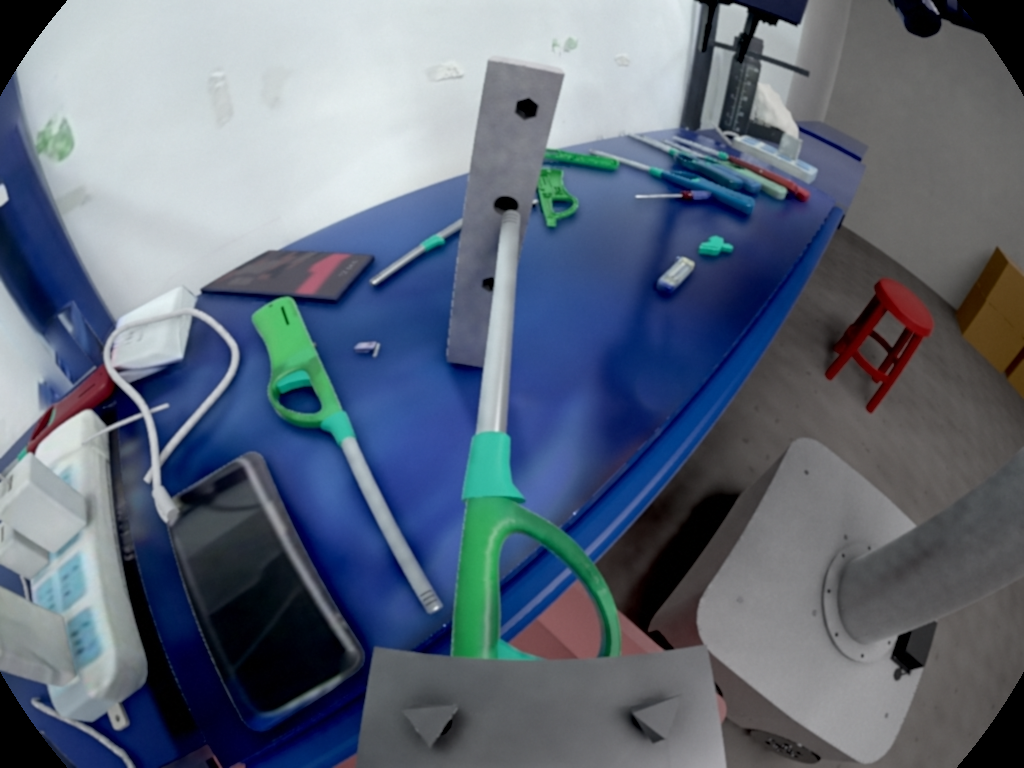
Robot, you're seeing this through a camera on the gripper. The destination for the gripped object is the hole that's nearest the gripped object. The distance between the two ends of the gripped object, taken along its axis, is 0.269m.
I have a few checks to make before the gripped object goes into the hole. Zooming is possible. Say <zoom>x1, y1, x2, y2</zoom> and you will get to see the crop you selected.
<zoom>460, 170, 560, 270</zoom>
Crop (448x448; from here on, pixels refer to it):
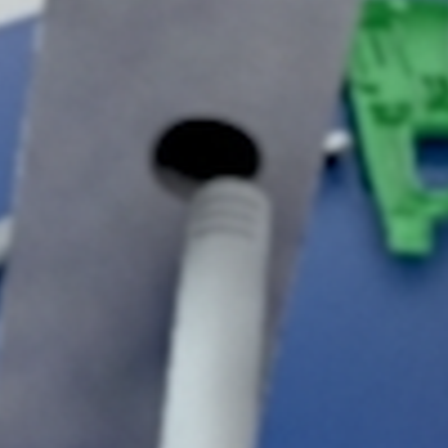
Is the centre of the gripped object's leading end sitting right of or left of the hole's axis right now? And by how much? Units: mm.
3.1 mm right
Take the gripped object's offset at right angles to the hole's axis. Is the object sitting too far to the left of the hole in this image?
No
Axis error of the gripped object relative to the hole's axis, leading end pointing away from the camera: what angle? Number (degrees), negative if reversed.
-9.2
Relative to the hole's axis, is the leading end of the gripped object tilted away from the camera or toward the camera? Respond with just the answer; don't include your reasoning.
Toward
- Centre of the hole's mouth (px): (206, 159)
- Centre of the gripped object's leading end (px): (231, 201)
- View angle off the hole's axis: 25.2°
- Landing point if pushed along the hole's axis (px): (234, 176)
